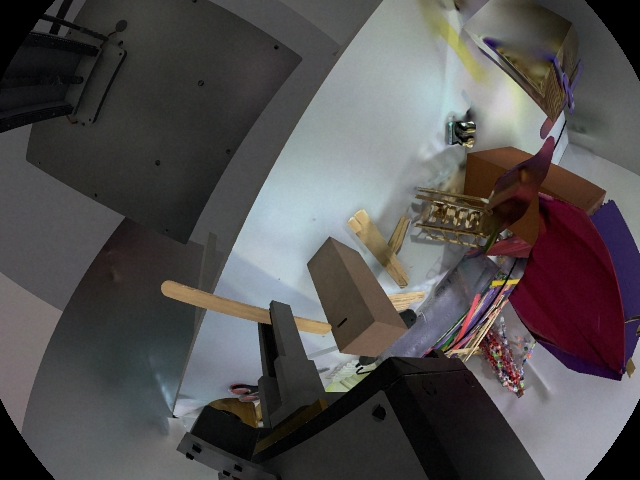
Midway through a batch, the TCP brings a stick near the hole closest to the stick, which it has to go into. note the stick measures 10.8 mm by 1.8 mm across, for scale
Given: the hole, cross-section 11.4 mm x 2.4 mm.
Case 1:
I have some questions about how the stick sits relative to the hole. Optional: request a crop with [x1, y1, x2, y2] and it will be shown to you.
[280, 260, 380, 360]
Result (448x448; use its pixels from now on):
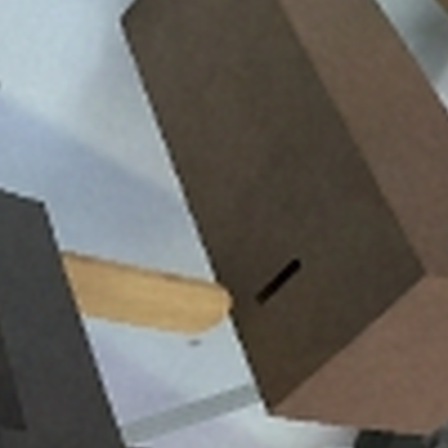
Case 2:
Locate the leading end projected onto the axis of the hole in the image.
(266, 279)
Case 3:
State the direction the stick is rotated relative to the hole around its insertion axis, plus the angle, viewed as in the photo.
counterclockwise, 11°
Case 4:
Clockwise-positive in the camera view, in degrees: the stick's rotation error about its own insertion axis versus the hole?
-11°
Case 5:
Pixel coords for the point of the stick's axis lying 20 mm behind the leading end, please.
(129, 295)
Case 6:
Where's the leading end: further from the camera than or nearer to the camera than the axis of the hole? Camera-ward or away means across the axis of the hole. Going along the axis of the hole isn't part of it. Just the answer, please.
Further
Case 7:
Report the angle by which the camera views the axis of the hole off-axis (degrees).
47
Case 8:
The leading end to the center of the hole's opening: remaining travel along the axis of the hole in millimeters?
2.7 mm
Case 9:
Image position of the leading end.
(225, 313)
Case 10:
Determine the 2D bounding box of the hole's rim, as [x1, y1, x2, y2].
[254, 256, 302, 307]
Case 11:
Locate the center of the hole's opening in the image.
(277, 282)
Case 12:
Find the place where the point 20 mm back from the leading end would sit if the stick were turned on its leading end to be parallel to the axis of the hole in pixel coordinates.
(134, 291)
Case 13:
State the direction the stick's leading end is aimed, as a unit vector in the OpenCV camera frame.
[0.79, 0.35, 0.50]
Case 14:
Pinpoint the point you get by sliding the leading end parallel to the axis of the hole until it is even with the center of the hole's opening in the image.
(236, 315)
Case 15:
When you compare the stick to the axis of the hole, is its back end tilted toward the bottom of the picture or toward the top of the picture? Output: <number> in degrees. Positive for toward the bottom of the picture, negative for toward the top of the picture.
3
